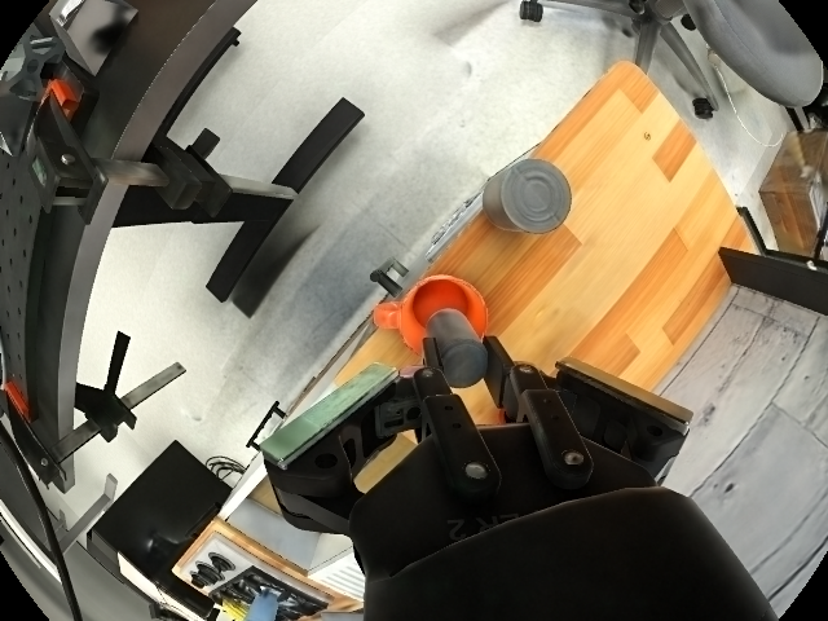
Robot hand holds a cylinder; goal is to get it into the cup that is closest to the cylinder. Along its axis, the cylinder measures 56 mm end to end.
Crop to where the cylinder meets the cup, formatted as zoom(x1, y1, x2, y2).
zoom(370, 240, 560, 430)
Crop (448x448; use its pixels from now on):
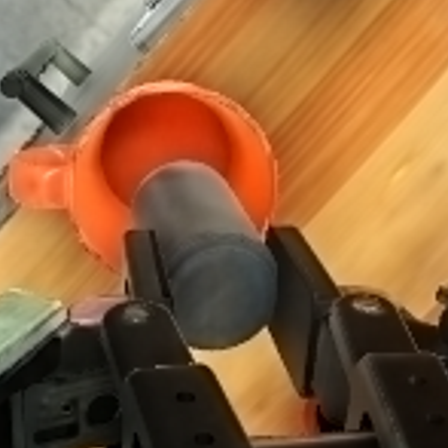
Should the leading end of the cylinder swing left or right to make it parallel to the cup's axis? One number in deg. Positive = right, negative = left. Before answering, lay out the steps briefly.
Leading end at (182, 210)
50 mm back along its center line: (216, 290)
If it were straight, that would be at (198, 285)
The difference has a component of 16.9 px right
At about 4.74 px/mm, that's 16.9 / 4.74 = 3.6 mm
Its back end leans asin(3.6 / 50) = 4° that way, so its leading end points left
Answer: 4
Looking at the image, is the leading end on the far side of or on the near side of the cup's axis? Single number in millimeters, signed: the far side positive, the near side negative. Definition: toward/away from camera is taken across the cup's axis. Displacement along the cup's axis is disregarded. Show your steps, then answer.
Leading end at (182, 210), cup at (173, 191)
Gap along the axis ≈ 2.0 mm
Pushed straight in, it lands at (181, 208)
Its miss has a component of 17.9 px to the far side
Scale that way ≈ 3.52 px/mm
Offset = 17.9 / 3.52 = 5.1 mm
Answer: 5.1
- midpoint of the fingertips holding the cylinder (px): (209, 266)
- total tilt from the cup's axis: 5°
